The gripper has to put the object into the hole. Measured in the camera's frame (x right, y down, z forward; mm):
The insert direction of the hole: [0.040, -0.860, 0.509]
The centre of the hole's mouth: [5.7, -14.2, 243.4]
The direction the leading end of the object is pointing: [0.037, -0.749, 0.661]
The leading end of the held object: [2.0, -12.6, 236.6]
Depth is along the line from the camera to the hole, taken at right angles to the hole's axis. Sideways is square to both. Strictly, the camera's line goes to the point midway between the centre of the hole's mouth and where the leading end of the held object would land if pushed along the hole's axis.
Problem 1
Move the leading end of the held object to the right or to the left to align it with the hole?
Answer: Right
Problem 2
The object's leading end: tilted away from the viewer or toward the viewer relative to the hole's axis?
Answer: Away
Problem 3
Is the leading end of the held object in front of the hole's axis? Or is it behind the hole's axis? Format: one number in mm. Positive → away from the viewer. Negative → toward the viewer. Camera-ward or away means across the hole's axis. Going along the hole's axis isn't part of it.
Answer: -5.0
